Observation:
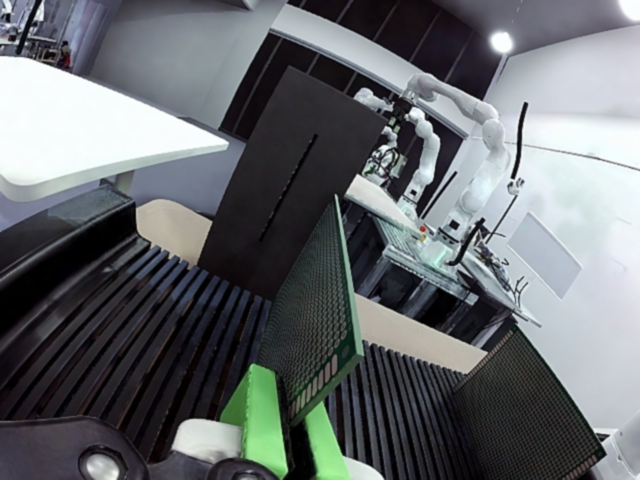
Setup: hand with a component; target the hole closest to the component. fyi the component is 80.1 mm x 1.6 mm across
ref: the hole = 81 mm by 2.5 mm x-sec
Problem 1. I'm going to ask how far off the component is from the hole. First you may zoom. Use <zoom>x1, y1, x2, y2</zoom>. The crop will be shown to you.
<zoom>90, 90, 460, 460</zoom>
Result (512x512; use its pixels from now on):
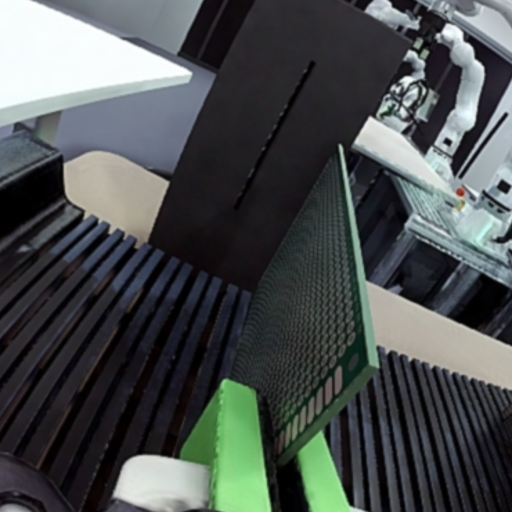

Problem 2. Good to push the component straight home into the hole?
Not yet. Move the component 21 mm to the left and 27 mm toward the viewer. Then guide it straight in.
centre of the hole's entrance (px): (271, 138)
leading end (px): (294, 224)
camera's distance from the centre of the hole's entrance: 18.2 cm
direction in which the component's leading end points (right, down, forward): [0.02, -0.37, 0.93]
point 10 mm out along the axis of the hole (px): (268, 143)
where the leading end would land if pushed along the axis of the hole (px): (297, 203)
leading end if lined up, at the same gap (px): (264, 151)
